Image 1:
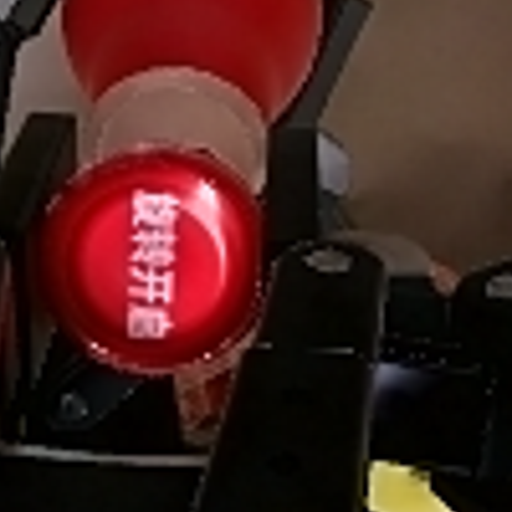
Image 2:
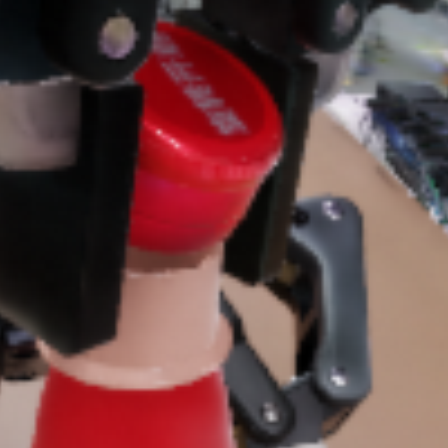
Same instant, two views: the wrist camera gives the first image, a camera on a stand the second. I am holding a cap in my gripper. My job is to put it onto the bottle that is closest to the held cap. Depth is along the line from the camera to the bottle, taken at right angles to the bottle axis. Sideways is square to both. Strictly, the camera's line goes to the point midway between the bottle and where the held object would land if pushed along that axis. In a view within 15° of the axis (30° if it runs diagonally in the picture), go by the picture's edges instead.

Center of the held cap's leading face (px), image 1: (163, 246)
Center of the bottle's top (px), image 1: (168, 213)
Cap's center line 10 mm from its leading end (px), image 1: (157, 256)
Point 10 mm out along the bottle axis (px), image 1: (163, 251)
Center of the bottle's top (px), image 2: (140, 235)
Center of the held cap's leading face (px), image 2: (143, 180)
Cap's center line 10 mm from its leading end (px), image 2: (168, 132)
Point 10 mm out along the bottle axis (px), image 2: (141, 174)
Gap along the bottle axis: 9.1 mm
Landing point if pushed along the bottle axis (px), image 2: (141, 235)
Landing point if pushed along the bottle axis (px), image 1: (168, 212)
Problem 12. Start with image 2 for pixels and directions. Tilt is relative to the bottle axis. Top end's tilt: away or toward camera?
toward
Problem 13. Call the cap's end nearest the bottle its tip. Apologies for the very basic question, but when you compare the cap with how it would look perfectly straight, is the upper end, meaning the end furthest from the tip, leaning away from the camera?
No
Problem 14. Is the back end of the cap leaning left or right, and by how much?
Right, 18°
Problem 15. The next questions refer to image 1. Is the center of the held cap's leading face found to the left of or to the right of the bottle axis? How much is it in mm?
Left, 0.1 mm
